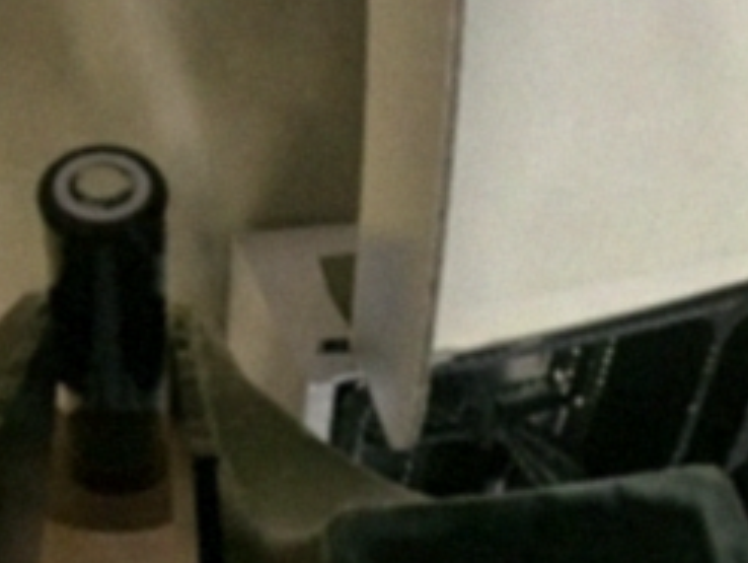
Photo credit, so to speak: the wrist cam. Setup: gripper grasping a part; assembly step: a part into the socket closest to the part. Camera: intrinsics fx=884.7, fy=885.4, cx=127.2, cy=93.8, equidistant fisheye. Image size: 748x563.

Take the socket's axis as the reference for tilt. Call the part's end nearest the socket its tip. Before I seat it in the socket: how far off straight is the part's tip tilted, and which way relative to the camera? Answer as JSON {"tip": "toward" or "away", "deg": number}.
{"tip": "away", "deg": 21}
